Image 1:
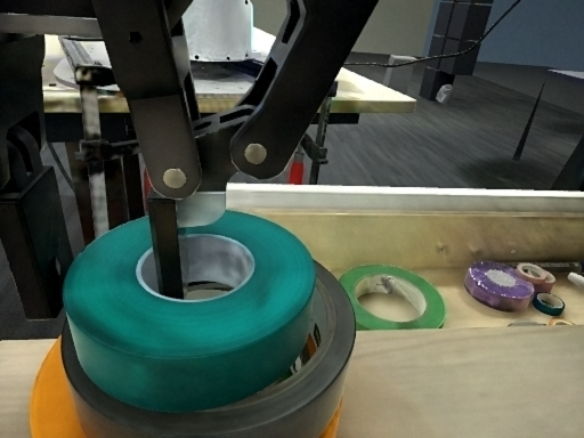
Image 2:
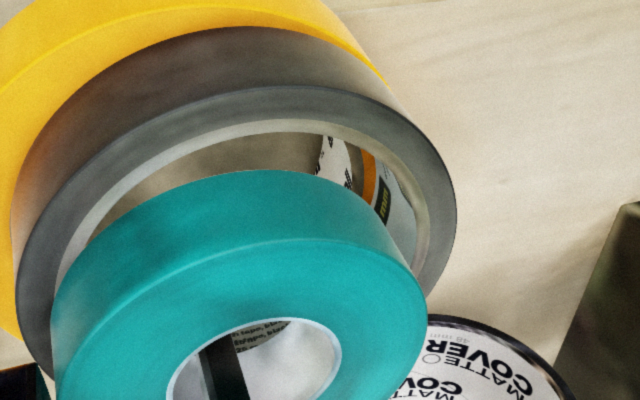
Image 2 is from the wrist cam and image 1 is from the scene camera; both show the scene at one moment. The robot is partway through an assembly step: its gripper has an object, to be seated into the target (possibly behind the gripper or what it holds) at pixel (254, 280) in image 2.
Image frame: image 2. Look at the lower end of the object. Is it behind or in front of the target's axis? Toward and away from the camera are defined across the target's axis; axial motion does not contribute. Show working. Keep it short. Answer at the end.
Image 2: leading end at (232, 305), target at (254, 280)
Image 1: leading end at (199, 312), target at (216, 305)
Let g be the gap along the axis, d the offset away from image 2's camera, and s the offset to the right in image 2
s ≈ -6.2 mm
In image 2 it looks 3.1 mm out along the axis: 0.75 g + 0.66 d + 0.02 s = 3.1
In image 1 it looks -2.1 mm out along the axis: 0.75 g - 0.65 d + 0.12 s = -2.1
Solving: g = 1.2 mm, d = 3.5 mm
=> Behind
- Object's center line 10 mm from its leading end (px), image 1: (198, 288)
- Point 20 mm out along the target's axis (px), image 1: (216, 257)
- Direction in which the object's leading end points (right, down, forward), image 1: [-0.07, 0.87, 0.49]
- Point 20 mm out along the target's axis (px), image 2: (283, 353)
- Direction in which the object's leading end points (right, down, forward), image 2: [-0.33, -0.63, 0.71]
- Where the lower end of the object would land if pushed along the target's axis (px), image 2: (231, 301)
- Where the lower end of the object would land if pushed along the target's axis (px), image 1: (199, 315)

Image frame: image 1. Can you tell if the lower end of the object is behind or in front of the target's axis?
In front
